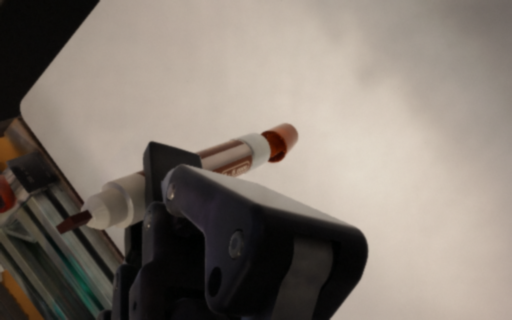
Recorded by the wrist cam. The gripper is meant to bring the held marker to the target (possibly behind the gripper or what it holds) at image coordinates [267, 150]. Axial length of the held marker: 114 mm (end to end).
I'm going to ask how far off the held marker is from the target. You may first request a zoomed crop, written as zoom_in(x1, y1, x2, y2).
zoom_in(200, 110, 300, 210)
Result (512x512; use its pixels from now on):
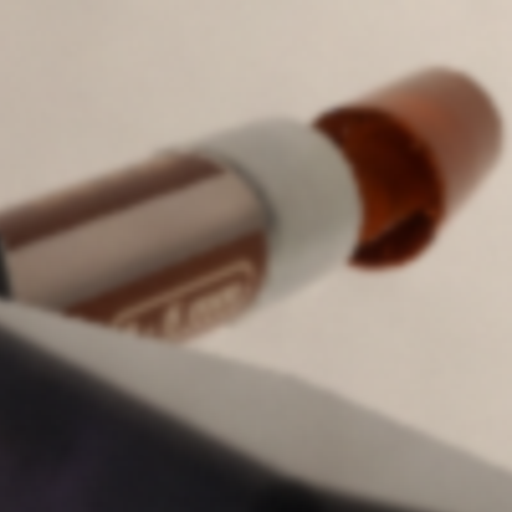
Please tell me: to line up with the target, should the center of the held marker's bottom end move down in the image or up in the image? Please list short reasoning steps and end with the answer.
Leading end at (284, 204), target at (343, 205)
Gap along the axis ≈ 10.2 mm
Pushed straight on, it lands at (325, 174)
Its miss has a component of 27.7 px up in the image
Scale that way ≈ 9.25 px/mm
Offset = 27.7 / 9.25 = 3.0 mm
Final answer: Down
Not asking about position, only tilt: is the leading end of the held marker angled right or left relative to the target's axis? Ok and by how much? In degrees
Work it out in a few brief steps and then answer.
Leading end at (284, 204)
30 mm back along its center line: (107, 274)
If it were straight, that would be at (144, 304)
The difference has a component of 39.0 px left
At about 10.15 px/mm, that's 39.0 / 10.15 = 3.8 mm
Its tail end leans asin(3.8 / 30) = 7° that way, so its leading end points right
Final answer: 7° right
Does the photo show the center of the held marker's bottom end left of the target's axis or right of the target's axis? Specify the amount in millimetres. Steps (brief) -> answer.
Leading end at (284, 204), target at (343, 205)
Gap along the axis ≈ 10.2 mm
Pushed straight on, it lands at (325, 174)
Its miss has a component of 19.2 px left
Scale that way ≈ 9.06 px/mm
Offset = 19.2 / 9.06 = 2.1 mm
Final answer: 2.1 mm left
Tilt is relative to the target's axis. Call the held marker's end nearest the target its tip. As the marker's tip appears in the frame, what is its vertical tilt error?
Tip tilted down
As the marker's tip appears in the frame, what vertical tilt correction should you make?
Tip tilted up
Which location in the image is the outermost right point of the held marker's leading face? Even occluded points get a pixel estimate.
(363, 219)
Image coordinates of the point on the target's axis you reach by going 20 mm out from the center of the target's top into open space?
(262, 267)
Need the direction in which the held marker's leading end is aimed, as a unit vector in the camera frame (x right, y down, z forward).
[0.52, -0.23, 0.82]
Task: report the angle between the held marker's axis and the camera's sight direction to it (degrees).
34
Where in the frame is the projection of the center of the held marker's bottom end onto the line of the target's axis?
(303, 235)
